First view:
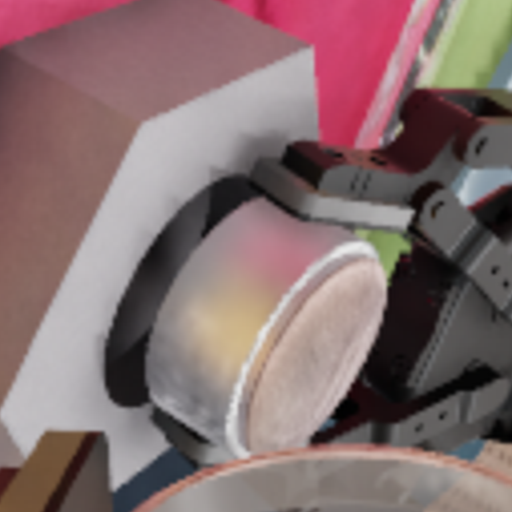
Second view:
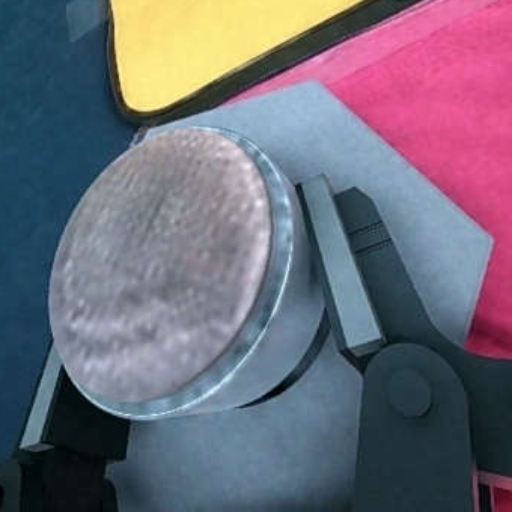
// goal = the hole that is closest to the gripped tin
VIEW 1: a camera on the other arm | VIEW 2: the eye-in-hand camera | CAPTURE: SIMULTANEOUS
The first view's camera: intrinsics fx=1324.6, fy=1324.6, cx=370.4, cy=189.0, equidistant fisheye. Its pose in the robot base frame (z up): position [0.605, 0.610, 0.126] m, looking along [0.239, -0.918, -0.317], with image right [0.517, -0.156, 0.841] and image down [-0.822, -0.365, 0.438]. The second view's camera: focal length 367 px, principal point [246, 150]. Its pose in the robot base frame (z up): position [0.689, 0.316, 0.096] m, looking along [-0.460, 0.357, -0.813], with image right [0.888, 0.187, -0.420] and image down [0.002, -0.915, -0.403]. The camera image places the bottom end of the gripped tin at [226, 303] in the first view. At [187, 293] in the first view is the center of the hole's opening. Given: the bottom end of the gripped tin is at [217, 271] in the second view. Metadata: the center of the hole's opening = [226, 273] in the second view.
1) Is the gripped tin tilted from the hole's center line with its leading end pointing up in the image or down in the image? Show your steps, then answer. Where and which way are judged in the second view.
Leading end at [217, 271]
20 mm back along its center line: [171, 251]
If it were straight, that would be at [171, 258]
The difference has a component of 7.2 px up in the image
At about 4.92 px/mm, that's 7.2 / 4.92 = 1.5 mm
Its rear end leans asin(1.5 / 20) = 4° that way, so its leading end points down in the image
So: Down

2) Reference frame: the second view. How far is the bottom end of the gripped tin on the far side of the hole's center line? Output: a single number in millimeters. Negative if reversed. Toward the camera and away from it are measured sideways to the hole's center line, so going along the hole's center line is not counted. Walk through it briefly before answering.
The second view: leading end at [217, 271], hole at [226, 273]
The first view: leading end at [226, 303], hole at [187, 293]
Let g be the gap along the axis, d the offset away from the second view's camera, and s the offset downward in the second view
s ≈ 0.2 mm
In the second view it looks 2.4 mm out along the axis: 0.48 g + 0.88 d = 2.4
In the first view it looks 9.3 mm out along the axis: 0.92 g - 0.07 d + 0.39 s = 9.3
Solving: g = 9.8 mm, d = -2.6 mm
So: -2.6
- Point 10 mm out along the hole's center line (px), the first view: [221, 313]
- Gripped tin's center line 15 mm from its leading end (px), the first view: [276, 334]
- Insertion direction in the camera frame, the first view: [-0.84, -0.44, 0.32]
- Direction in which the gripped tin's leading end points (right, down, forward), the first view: [-0.81, -0.43, 0.39]
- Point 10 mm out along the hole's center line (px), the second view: [208, 268]
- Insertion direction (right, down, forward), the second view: [0.42, 0.40, 0.81]
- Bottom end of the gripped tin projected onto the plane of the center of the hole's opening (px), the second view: [234, 276]
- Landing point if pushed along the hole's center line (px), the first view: [193, 284]
